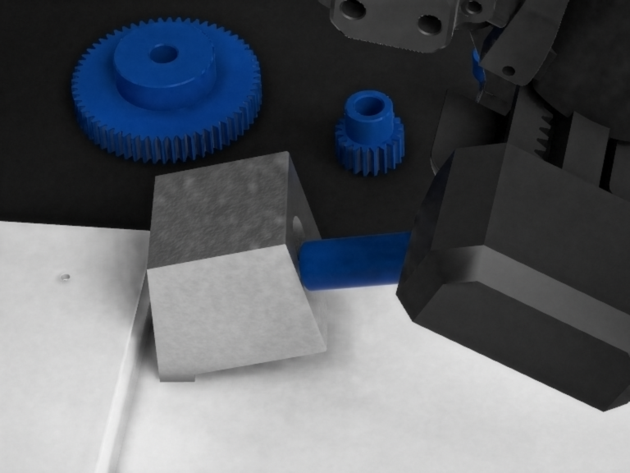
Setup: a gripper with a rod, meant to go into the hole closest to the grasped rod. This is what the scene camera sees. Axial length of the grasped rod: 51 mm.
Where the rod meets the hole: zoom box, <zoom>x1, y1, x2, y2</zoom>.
<zoom>230, 180, 420, 370</zoom>
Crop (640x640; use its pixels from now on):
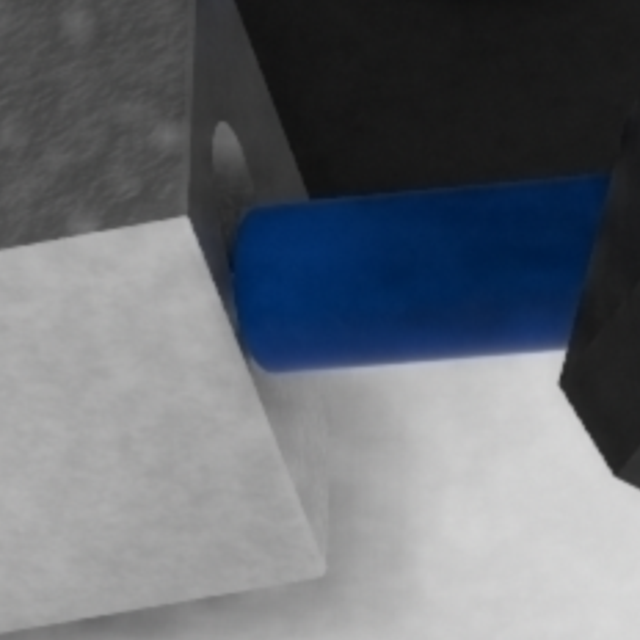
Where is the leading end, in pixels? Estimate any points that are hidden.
[259, 291]
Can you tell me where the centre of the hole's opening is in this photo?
[240, 221]
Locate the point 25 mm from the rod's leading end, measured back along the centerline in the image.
[535, 267]
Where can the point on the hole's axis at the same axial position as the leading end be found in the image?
[258, 218]
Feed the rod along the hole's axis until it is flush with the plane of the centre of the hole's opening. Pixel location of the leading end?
[241, 294]
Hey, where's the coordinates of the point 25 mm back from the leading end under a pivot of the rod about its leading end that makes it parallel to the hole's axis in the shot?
[546, 238]
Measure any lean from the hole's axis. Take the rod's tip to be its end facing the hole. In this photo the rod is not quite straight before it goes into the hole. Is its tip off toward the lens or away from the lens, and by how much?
Away from the lens, 11°
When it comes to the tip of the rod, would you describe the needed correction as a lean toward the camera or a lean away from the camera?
Toward
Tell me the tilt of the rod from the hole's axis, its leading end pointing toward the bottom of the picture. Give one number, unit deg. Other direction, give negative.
-5
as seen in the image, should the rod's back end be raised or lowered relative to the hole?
it should be raised.
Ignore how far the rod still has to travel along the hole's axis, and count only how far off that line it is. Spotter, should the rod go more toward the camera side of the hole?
No
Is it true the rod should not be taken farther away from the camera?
No
